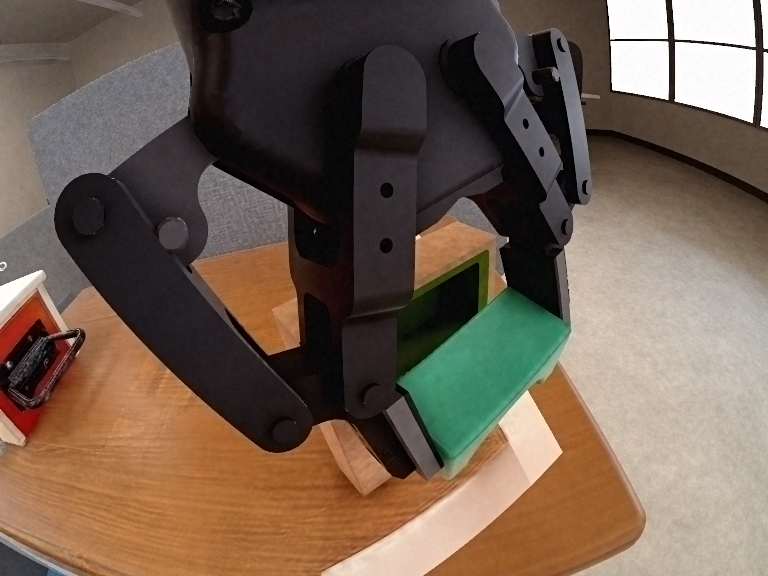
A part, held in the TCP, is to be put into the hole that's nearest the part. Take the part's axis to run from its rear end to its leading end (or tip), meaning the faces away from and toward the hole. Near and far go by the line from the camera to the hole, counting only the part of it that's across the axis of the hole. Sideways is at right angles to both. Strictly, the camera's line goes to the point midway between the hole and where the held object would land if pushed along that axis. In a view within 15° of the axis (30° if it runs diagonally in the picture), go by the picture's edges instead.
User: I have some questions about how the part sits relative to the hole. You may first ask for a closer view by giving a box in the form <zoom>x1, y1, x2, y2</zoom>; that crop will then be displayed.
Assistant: <zoom>320, 170, 620, 470</zoom>
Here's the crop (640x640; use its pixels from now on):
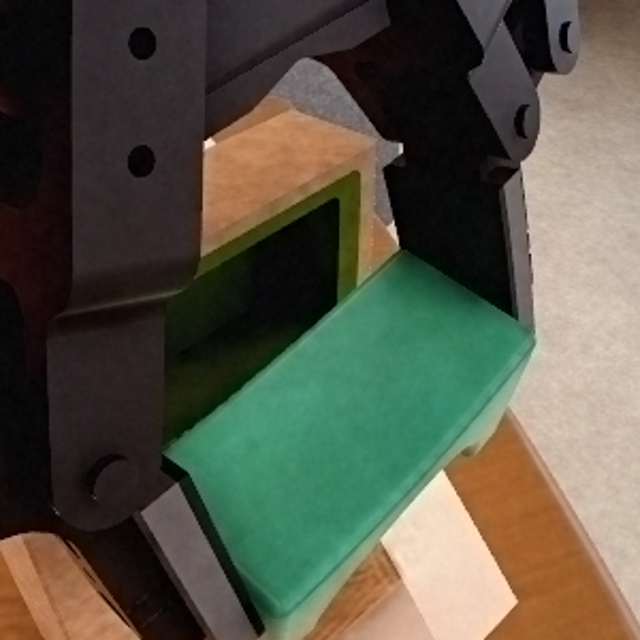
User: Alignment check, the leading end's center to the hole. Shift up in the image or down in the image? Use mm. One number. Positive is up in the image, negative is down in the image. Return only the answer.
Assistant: 3.6
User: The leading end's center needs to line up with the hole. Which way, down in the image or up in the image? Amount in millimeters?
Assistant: 3.6 mm up
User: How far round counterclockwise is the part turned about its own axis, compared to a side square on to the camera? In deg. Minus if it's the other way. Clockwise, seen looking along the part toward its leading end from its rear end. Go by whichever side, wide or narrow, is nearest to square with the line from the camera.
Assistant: -25
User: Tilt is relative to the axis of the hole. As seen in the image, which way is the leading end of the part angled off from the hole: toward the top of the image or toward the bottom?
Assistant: top
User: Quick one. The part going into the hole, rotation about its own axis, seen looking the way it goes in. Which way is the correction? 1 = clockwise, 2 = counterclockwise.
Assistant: 1
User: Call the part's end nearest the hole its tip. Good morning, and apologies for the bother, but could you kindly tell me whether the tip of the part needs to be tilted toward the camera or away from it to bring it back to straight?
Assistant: Away
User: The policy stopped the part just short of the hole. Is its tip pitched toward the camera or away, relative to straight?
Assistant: Its tip is pitched toward the camera.
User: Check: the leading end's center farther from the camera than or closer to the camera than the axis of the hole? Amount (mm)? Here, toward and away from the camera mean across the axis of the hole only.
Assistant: 2.1 mm farther
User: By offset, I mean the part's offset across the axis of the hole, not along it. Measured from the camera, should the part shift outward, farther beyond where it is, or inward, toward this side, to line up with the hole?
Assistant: Inward
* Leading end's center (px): [279, 398]
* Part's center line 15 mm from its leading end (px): [347, 453]
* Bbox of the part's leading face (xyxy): [128, 240, 400, 548]
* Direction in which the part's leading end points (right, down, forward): [-0.64, -0.50, 0.59]
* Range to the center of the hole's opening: 13.2 cm
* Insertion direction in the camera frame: [-0.60, -0.37, 0.71]
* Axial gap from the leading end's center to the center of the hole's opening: 14.8 mm
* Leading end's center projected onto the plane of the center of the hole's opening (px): [219, 358]
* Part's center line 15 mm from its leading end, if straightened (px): [348, 444]
